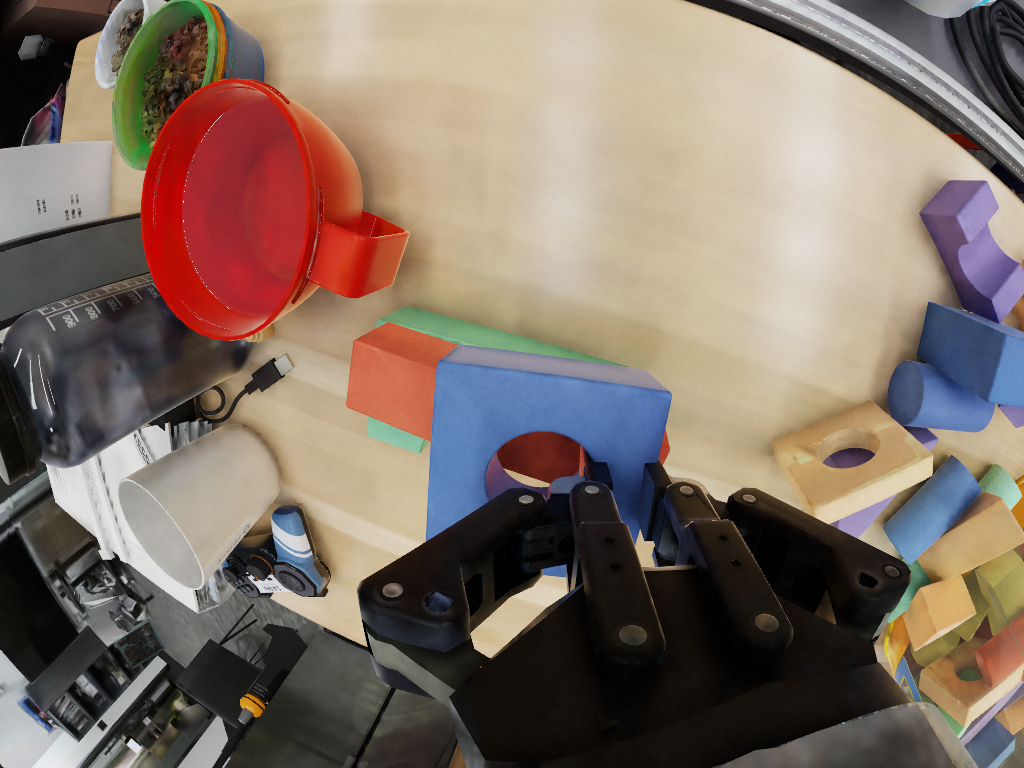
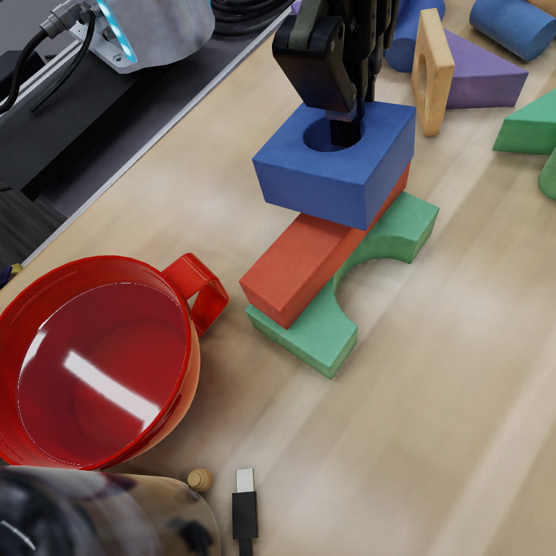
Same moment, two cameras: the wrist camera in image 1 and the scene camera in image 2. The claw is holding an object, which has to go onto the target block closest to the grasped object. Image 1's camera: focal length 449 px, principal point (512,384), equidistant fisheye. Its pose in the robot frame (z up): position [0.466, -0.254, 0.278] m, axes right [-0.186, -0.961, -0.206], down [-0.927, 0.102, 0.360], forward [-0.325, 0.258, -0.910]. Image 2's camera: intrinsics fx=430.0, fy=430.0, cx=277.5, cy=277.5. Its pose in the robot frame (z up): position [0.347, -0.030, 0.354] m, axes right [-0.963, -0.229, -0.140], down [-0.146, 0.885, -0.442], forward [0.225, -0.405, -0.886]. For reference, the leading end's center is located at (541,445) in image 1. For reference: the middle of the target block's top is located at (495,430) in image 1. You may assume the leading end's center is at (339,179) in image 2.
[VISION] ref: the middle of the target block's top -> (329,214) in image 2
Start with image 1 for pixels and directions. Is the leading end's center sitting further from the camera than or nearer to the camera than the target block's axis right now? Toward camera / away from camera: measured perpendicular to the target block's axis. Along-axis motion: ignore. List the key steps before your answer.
Image 1: leading end at (541,445), target block at (495,430)
Image 2: leading end at (339,179), target block at (329,214)
Let g be the gap along the axis, d the offset away from image 1's camera, and s the offset to the right in image 1
s ≈ 20.1 mm
In image 1 it looks -3.0 mm out along the axis: 0.51 g + 0.86 d - 0.09 s = -3.0
In image 2 it looks 23.2 mm out along the axis: 0.57 g - 0.57 d + 0.6 s = 23.2
Solving: g = 11.4 mm, d = -8.1 mm
Final answer: Nearer
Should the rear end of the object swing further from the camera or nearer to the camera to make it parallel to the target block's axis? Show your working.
Leading end at (541,445)
30 mm back along its center line: (541,477)
If it were straight, that would be at (528,486)
The difference has a component of 12.6 px nearer to the camera
At about 2.36 px/mm, that's 12.6 / 2.36 = 5.3 mm
Its rear end leans asin(5.3 / 30) = 10° that way, so its leading end points further from the camera
Final answer: Further
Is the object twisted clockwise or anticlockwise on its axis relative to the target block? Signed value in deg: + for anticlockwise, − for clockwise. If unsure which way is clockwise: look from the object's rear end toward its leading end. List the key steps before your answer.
Across its leading end, its midline runs from (449,433) to (630,456)
Matched to the target block, that would run from (452,419) to (626,469)
So it's rolled about 9° anticlockwise
Final answer: 9
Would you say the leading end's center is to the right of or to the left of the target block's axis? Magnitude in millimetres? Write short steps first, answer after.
Leading end at (541,445), target block at (495,430)
Gap along the axis ≈ 11.4 mm
Pushed straight on, it lands at (545,432)
Its miss has a component of 46.3 px to the right
Scale that way ≈ 2.3 px/mm
Offset = 46.3 / 2.3 = 20.1 mm
Final answer: Right, 20.1 mm
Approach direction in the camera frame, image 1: [0.21, -0.36, 0.91]
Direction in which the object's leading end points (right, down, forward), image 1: [0.06, -0.24, 0.97]
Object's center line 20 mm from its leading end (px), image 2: (336,154)
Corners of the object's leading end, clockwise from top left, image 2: (318,136), (414,155), (366,232), (264,202)
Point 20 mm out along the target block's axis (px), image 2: (328,196)
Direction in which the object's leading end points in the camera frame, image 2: [0.20, 0.60, 0.77]
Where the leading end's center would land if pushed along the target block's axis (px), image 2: (339,189)
